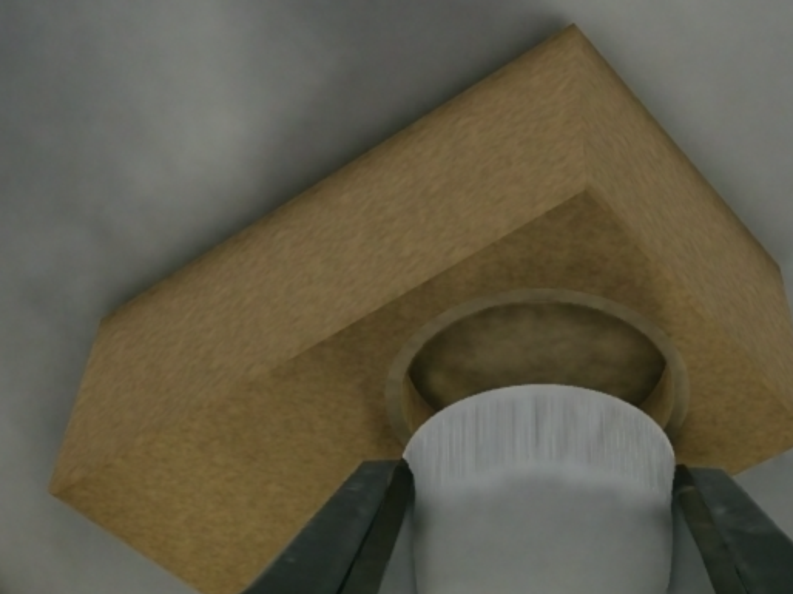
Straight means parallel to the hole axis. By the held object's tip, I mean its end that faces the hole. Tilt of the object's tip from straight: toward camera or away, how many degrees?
Toward, 4°

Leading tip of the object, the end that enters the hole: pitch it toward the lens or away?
Away

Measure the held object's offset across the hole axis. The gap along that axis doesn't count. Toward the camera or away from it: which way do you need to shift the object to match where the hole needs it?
Toward

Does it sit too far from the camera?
Yes.
